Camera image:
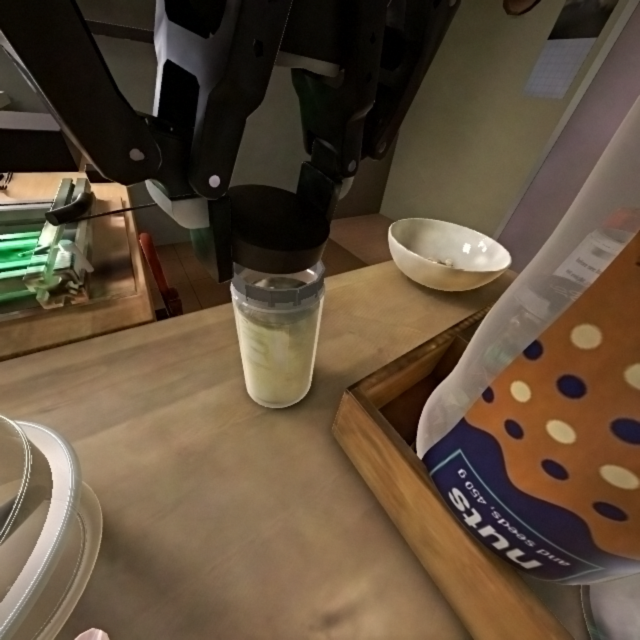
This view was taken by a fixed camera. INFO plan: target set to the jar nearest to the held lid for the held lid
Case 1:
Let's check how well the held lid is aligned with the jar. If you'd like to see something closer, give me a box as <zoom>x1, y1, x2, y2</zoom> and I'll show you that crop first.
<zoom>150, 150, 360, 360</zoom>
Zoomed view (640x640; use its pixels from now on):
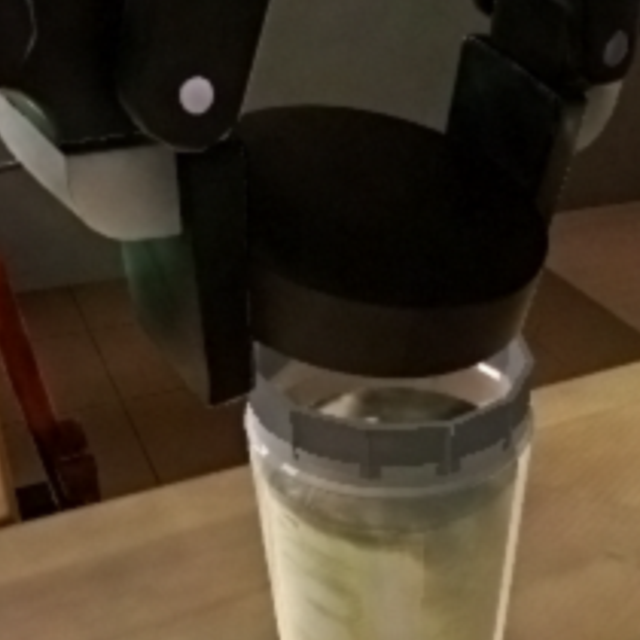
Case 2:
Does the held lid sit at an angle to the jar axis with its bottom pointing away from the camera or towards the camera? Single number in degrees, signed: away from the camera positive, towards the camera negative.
12
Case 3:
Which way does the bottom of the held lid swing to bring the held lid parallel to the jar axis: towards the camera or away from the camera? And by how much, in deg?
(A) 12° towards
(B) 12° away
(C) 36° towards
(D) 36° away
A
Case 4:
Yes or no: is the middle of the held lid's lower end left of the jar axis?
yes
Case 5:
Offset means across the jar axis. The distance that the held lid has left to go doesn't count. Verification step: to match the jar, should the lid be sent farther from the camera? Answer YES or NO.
NO
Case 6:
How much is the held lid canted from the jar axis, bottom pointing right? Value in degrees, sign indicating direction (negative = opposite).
-8
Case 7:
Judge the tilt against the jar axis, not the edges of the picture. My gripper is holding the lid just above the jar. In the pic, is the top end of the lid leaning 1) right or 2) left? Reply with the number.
1
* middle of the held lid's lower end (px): (367,268)
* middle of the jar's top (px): (393,347)
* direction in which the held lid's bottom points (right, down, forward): [-0.27, 0.59, 0.76]
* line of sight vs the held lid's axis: 54°
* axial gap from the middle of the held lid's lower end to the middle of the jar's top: 1.09 cm
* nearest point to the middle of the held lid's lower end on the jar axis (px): (393,284)
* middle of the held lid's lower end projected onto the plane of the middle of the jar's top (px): (368,331)
